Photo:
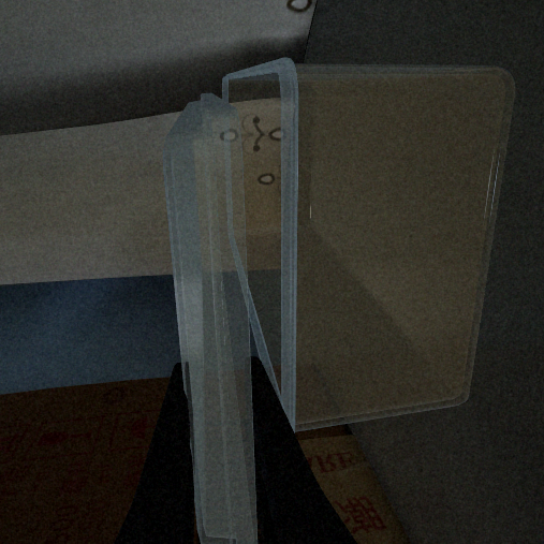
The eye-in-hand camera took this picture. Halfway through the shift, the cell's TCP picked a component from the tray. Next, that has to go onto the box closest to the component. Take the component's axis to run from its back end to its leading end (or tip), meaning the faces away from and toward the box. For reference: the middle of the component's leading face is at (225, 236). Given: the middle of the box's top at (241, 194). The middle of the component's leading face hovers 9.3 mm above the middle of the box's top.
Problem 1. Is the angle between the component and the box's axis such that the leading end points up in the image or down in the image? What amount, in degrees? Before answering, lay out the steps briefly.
Leading end at (225, 236)
10 mm back along its center line: (200, 238)
If it were straight, that would be at (200, 238)
The difference has a component of 0.1 px down in the image
At about 2.48 px/mm, that's 0.1 / 2.48 = 0.0 mm
Its back end leans asin(0.0 / 10) = 0° that way
Answer: 0°

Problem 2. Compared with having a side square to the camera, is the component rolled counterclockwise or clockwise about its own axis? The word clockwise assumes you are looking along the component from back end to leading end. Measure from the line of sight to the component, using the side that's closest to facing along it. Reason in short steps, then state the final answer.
Across its leading end, its midline runs from (217, 96) to (231, 352)
Square to the camera, that would run from (216, 104) to (234, 376)
So it's rolled about 21° clockwise
Answer: clockwise

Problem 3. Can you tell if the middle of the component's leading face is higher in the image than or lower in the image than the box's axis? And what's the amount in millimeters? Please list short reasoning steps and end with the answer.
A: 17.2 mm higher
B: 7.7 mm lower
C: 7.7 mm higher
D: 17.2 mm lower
Leading end at (225, 236), box at (241, 194)
Gap along the axis ≈ 9.3 mm
Pushed straight on, it lands at (248, 234)
Its miss has a component of 40.5 px down in the image
Scale that way ≈ 2.35 px/mm
Offset = 40.5 / 2.35 = 17.2 mm
Answer: D

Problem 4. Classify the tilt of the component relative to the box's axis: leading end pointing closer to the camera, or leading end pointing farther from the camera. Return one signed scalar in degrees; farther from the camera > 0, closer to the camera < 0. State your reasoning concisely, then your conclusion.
If it were straight, the component would be seen about 86° from end-on
It's seen about 88° from end-on
Its back end leans 88 - 86 = 2° farther from the camera, so its leading end points closer to the camera
Answer: -2
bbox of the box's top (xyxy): [221, 59, 283, 450]
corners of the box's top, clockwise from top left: (221, 76), (283, 59), (283, 450), (228, 236)
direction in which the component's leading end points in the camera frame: [1.00, -0.07, 0.05]
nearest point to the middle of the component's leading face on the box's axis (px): (220, 195)
